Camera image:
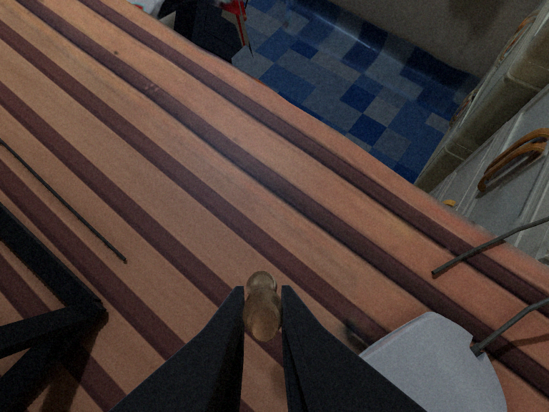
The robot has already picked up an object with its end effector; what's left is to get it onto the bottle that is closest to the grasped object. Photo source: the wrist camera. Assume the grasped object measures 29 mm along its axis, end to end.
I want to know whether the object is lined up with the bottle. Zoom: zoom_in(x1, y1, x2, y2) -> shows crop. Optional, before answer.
zoom_in(200, 240, 340, 380)
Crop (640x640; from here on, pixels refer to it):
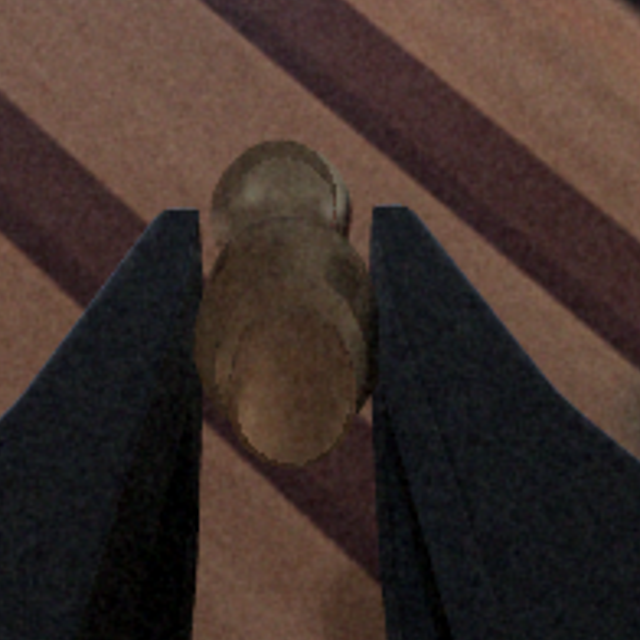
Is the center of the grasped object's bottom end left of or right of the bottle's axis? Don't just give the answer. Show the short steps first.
Leading end at (288, 304), bottle at (278, 197)
Gap along the axis ≈ 9.8 mm
Pushed straight on, it lands at (291, 312)
Its miss has a component of 14.1 px right
Scale that way ≈ 11.2 px/mm
Offset = 14.1 / 11.2 = 1.3 mm
Final answer: Right
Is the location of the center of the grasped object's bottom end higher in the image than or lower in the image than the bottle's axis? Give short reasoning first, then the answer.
Leading end at (288, 304), bottle at (278, 197)
Gap along the axis ≈ 9.8 mm
Pushed straight on, it lands at (291, 312)
Its miss has a component of 114.5 px down in the image
Scale that way ≈ 11.67 px/mm
Offset = 114.5 / 11.67 = 9.8 mm
Final answer: Lower
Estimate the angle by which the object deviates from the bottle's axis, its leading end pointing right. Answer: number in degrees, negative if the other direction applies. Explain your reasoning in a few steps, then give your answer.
Leading end at (288, 304)
20 mm back along its center line: (290, 367)
If it were straight, that would be at (282, 282)
The difference has a component of 9.4 px right
At about 14.77 px/mm, that's 9.4 / 14.77 = 0.6 mm
Its top leans asin(0.6 / 20) = 2° that way, so its leading end points left
Final answer: -2
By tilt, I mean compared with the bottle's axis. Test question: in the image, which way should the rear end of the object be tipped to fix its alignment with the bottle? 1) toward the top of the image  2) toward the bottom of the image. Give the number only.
1
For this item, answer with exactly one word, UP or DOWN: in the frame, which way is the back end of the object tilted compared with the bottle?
DOWN
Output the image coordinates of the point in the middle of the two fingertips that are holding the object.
(286, 268)
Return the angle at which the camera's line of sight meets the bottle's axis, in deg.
8 degrees
